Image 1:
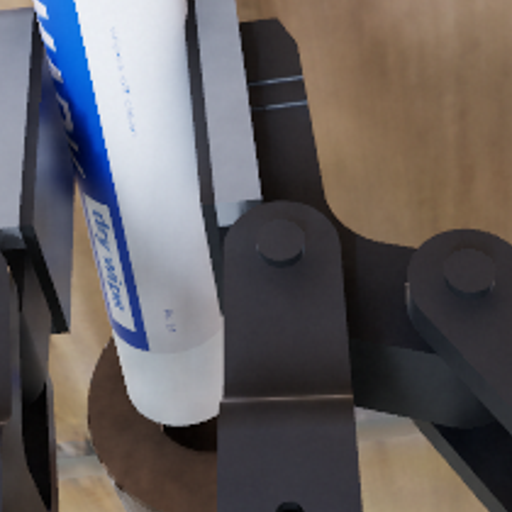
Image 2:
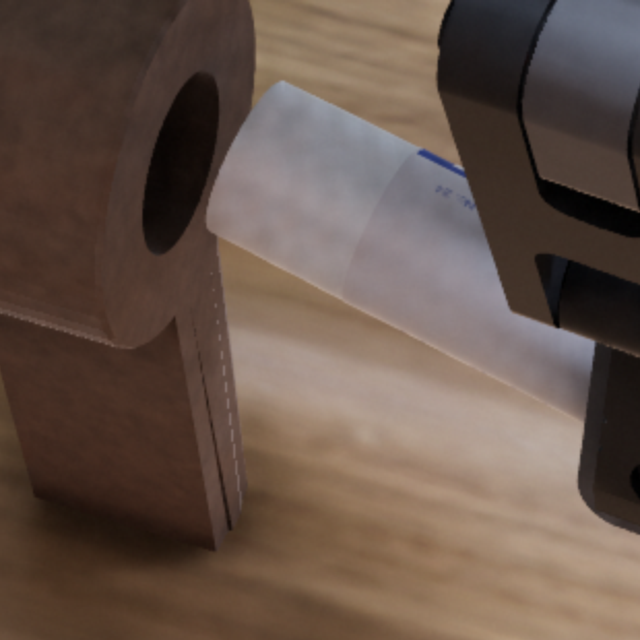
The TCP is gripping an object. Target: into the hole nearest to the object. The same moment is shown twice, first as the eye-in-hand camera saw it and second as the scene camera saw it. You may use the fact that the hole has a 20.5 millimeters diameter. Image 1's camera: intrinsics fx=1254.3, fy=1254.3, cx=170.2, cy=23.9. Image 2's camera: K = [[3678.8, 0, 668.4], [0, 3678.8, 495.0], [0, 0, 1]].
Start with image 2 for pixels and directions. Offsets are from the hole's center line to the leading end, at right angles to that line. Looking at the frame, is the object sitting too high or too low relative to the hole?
Too high
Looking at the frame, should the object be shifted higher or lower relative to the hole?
Lower
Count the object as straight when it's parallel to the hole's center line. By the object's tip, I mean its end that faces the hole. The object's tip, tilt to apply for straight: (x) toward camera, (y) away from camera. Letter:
y
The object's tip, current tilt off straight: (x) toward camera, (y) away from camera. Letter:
x
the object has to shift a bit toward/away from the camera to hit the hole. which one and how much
toward, 2.5 mm
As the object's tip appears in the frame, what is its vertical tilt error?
Tip tilted up
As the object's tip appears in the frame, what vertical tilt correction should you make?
Tip tilted down
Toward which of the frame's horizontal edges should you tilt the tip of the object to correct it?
Toward the bottom edge
